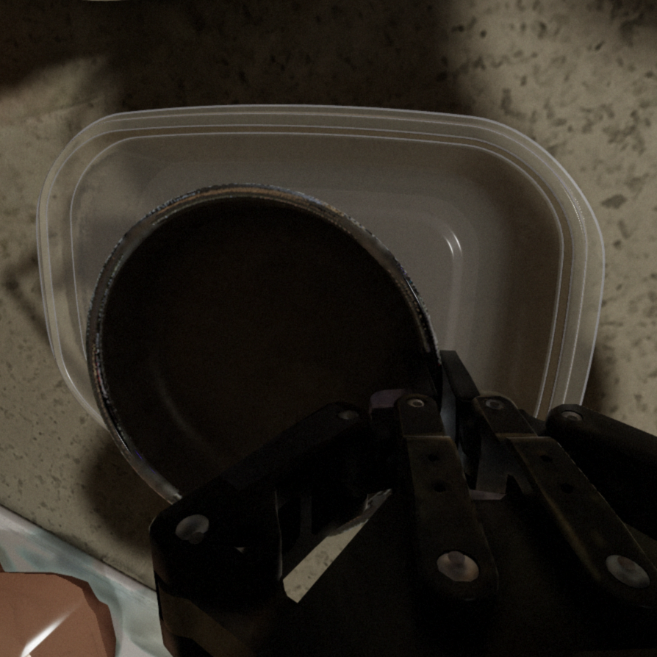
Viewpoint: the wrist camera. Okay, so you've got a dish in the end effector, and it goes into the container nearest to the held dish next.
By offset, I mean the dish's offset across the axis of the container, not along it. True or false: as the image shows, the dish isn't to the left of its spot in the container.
True
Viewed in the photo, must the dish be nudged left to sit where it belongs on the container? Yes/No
Yes
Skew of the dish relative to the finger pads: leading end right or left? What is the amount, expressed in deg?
Right, 13.2°
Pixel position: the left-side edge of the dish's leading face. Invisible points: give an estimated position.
[156, 346]
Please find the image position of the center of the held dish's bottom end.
[276, 355]
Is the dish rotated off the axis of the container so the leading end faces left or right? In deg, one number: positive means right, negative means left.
-2.6
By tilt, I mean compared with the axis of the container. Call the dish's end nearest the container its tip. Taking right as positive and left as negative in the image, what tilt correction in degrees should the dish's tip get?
2.6°
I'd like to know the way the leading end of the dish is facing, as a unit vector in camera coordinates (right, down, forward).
[0.21, -0.23, 0.95]
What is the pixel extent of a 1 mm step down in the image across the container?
2.3
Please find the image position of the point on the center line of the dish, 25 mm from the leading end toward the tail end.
[252, 376]
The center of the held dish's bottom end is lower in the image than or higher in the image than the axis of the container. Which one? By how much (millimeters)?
Lower, 15.9 mm
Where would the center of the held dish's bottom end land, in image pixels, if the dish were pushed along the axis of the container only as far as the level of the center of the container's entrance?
[283, 349]
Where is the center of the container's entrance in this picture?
[274, 312]
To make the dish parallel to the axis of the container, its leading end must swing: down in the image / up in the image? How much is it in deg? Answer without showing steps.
Up, 1.0°
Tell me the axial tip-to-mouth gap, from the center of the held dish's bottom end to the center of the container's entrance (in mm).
7.3 mm
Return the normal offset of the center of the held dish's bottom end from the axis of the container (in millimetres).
16.2 mm
